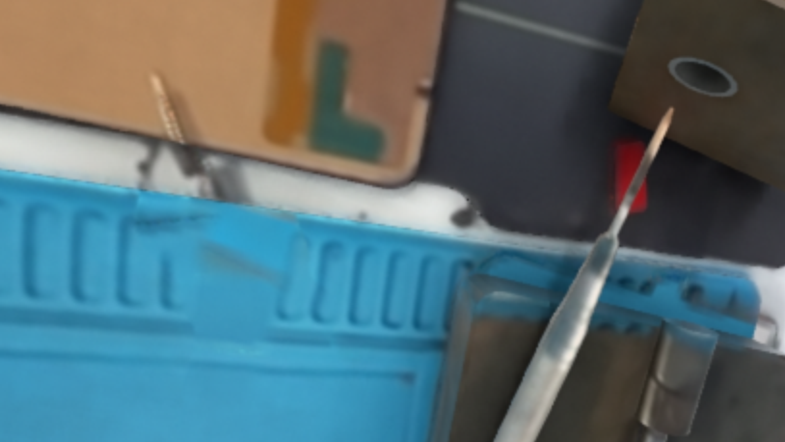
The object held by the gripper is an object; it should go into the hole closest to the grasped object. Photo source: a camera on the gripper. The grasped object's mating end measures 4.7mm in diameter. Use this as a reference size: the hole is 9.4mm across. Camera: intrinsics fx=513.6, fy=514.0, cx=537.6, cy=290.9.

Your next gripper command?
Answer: Swing the object's back end 4.3° nearer to the camera, pivoting on its leading end. Shift the object 0.24 cm to the right and 0.39 cm nearer to the camera. Then guide it straight in.

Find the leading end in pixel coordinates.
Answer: [672, 107]

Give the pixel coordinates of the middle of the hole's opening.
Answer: [702, 77]

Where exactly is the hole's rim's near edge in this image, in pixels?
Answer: [708, 65]

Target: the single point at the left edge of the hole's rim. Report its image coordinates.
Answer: [674, 66]

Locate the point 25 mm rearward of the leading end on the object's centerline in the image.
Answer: [609, 241]

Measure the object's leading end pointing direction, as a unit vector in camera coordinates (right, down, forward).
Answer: [0.41, -0.90, -0.15]

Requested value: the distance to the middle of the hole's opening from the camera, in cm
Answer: 9.4 cm

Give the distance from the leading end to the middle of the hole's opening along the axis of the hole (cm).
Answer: 0.48

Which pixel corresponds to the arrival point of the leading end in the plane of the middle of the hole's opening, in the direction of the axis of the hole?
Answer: [684, 81]

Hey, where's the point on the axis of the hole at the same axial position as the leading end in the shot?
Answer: [689, 105]
